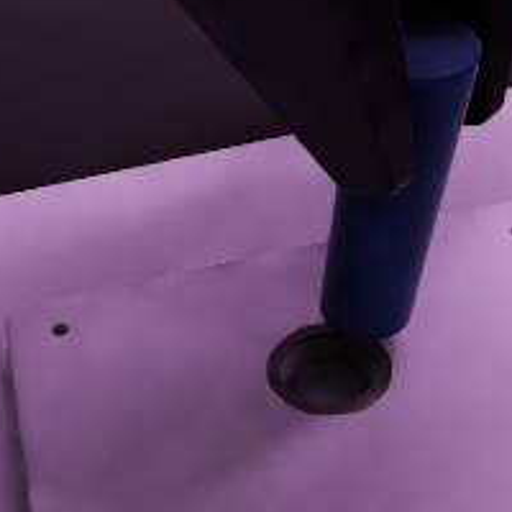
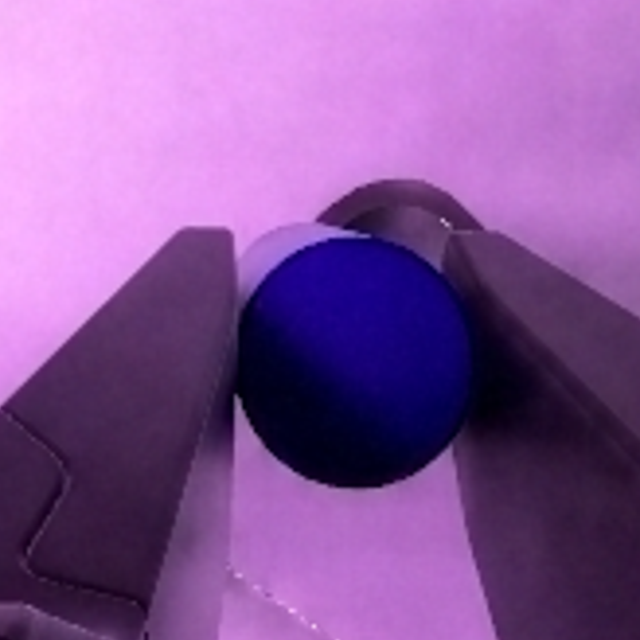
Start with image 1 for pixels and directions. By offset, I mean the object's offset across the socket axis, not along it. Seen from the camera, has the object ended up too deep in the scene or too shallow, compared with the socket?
Too deep
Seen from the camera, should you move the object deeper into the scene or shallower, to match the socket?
Shallower
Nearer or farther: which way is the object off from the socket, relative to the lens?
Farther
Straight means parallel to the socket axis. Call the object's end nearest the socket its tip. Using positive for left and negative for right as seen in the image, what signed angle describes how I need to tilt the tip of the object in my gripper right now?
-4°
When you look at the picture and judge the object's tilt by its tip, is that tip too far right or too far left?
The tip is too far left.
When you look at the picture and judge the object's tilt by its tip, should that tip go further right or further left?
The tip should go further right.
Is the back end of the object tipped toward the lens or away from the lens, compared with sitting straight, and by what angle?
Toward the lens, 3°
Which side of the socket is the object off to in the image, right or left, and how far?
Right, 5.6 mm
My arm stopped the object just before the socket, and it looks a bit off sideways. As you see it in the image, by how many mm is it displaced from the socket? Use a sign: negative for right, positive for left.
-5.6 mm
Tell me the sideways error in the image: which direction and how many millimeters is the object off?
Right, 5.6 mm
